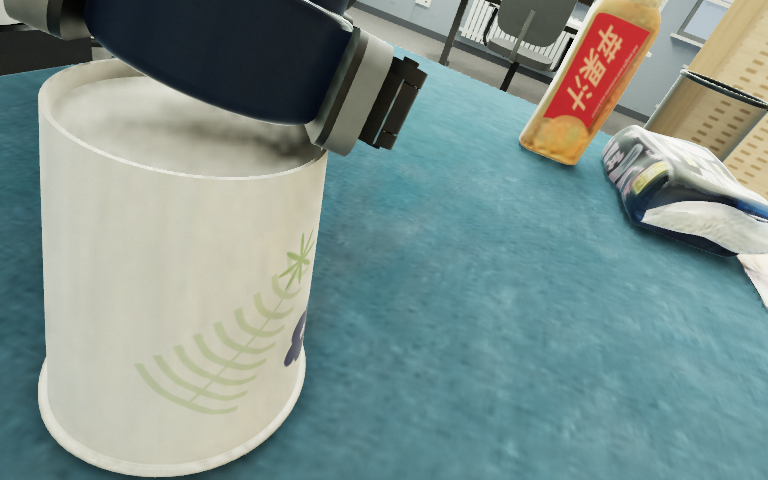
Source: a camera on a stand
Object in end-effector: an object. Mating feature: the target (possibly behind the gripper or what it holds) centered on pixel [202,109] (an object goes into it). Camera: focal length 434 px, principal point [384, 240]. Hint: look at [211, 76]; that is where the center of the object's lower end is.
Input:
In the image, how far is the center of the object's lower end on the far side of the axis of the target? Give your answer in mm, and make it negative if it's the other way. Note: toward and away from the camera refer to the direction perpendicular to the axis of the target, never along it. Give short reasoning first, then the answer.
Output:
Lower end at [211, 76], target at [202, 109]
Gap along the axis ≈ 8.2 mm
Pushed straight in, it lands at [209, 116]
Its miss has a component of 5.7 px towards the camera
Scale that way ≈ 2.06 px/mm
Offset = 5.7 / 2.06 = 2.8 mm
Answer: -2.8
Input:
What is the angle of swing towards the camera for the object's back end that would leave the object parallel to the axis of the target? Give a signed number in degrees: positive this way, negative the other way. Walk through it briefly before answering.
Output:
If it were straight, the object would be seen about 70° from end-on
It's seen about 77° from end-on
Its back end leans 77 - 70 = 7° away from the camera, so its lower end points towards the camera
Answer: 7
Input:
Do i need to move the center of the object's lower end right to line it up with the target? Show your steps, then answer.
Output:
Lower end at [211, 76], target at [202, 109]
Gap along the axis ≈ 8.2 mm
Pushed straight in, it lands at [209, 116]
Its miss has a component of 7.2 px right
Scale that way ≈ 5.35 px/mm
Offset = 7.2 / 5.35 = 1.3 mm
Answer: No
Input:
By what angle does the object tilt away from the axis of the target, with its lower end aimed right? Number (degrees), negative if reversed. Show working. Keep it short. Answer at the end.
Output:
Lower end at [211, 76]
10 mm back along its center line: [228, 24]
If it were straight, that would be at [215, 21]
The difference has a component of 13.3 px right
At about 6.05 px/mm, that's 13.3 / 6.05 = 2.2 mm
Its back end leans asin(2.2 / 10) = 13° that way, so its lower end points left
Answer: -13
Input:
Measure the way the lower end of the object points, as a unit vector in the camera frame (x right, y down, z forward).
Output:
[-0.46, 0.80, 0.38]
